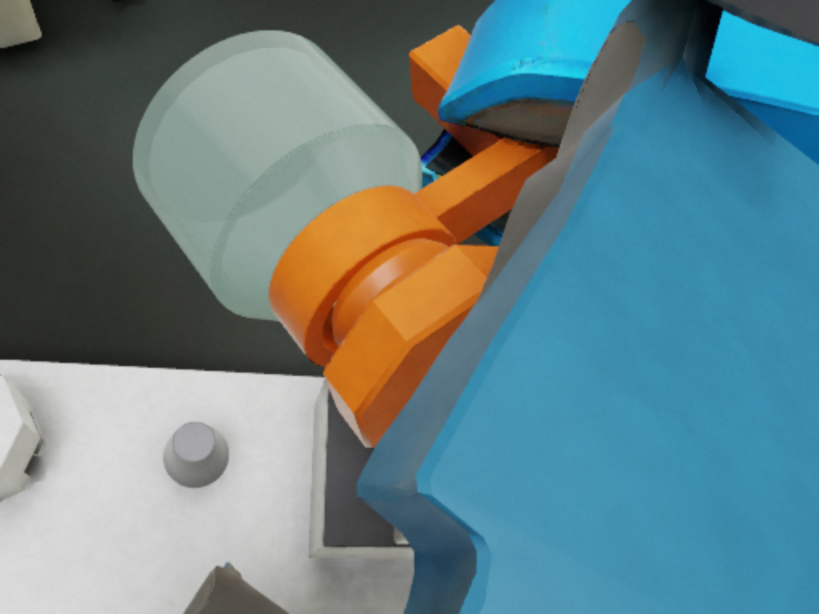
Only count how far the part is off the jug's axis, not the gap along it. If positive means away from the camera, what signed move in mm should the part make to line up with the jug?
+4.7 mm

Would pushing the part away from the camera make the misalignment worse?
No

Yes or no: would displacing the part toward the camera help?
No

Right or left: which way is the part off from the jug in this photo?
It's off to the right.

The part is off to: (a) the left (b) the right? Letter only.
b
